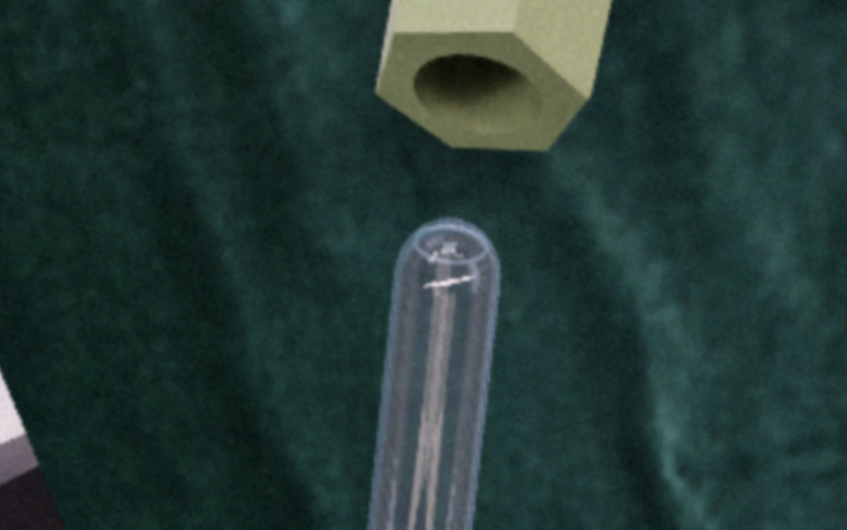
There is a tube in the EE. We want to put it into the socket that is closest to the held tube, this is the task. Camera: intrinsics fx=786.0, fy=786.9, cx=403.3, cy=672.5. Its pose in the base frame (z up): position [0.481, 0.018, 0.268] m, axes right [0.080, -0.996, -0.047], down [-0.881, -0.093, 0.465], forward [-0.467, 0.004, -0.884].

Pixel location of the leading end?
[452, 225]
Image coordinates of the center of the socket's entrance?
[477, 97]
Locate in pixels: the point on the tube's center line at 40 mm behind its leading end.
[428, 452]
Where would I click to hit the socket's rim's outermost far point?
[471, 131]
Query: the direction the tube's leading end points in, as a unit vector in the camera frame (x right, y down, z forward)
[0.11, -0.99, -0.06]
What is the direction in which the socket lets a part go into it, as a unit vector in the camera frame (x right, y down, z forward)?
[0.20, -0.97, -0.16]
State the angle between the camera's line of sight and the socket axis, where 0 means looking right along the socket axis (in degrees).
62.8°
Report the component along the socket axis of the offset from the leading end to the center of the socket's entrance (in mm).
22 mm
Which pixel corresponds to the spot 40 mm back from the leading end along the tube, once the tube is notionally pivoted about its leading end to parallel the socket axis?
[408, 452]
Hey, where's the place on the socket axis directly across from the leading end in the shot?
[452, 228]
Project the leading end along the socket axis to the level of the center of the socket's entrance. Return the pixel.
[479, 91]
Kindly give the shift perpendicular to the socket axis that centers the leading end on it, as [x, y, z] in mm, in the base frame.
[-0.5, 0.1, -1.6]
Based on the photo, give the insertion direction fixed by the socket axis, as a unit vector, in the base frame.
[0.94, -0.11, -0.32]
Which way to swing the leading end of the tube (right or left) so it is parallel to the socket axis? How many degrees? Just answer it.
Right, 5.1°
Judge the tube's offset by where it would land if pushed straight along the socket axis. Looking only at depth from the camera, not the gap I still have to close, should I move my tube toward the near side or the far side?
Toward the far side.
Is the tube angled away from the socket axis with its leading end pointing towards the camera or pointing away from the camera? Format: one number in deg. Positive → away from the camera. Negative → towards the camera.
5.6
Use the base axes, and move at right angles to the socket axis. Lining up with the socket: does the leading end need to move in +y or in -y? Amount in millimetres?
0 mm
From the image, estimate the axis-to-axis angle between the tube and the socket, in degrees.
7.6°
